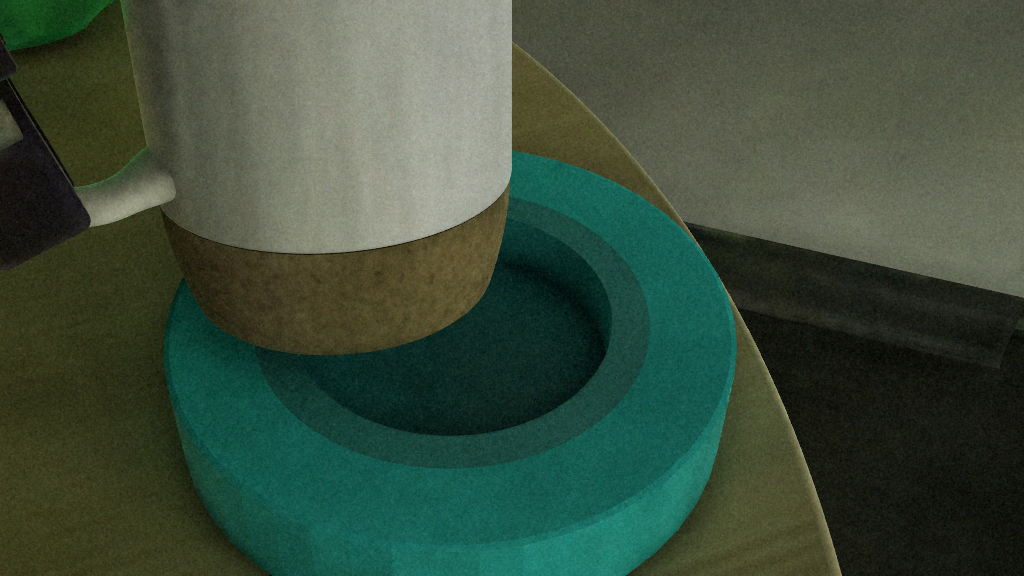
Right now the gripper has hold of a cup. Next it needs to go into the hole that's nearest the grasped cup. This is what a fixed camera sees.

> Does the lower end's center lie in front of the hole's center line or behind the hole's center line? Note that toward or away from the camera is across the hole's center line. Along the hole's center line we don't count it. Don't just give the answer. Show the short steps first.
Lower end at (345, 280), hole at (453, 312)
Gap along the axis ≈ 9.8 mm
Pushed straight in, it lands at (348, 308)
Its miss has a component of 10.3 px away from the viewer
Scale that way ≈ 2.62 px/mm
Offset = 10.3 / 2.62 = 3.9 mm
Answer: behind
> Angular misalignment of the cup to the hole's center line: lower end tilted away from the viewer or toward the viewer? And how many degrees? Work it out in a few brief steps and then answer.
Lower end at (345, 280)
50 mm back along its center line: (329, 98)
If it were straight, that would be at (330, 121)
The difference has a component of 28.5 px away from the viewer
At about 2.43 px/mm, that's 28.5 / 2.43 = 11.7 mm
Its top leans asin(11.7 / 50) = 14° that way, so its lower end points toward the viewer
Answer: 14° toward
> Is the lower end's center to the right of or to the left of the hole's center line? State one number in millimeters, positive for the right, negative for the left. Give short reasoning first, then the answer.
Lower end at (345, 280), hole at (453, 312)
Gap along the axis ≈ 9.8 mm
Pushed straight in, it lands at (348, 308)
Its miss has a component of 104.1 px to the left
Scale that way ≈ 3.79 px/mm
Offset = 104.1 / 3.79 = 27.5 mm
Answer: -27.5
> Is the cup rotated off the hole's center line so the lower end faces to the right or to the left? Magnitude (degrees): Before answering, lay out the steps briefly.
Lower end at (345, 280)
50 mm back along its center line: (329, 98)
If it were straight, that would be at (330, 121)
The difference has a component of 1.8 px to the left
At about 4.3 px/mm, that's 1.8 / 4.3 = 0.4 mm
Its top leans asin(0.4 / 50) = 0° that way
Answer: 0°
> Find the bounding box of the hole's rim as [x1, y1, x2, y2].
[292, 212, 612, 434]
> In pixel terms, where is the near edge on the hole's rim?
(465, 435)
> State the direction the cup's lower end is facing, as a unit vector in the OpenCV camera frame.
[0.01, 0.87, 0.49]
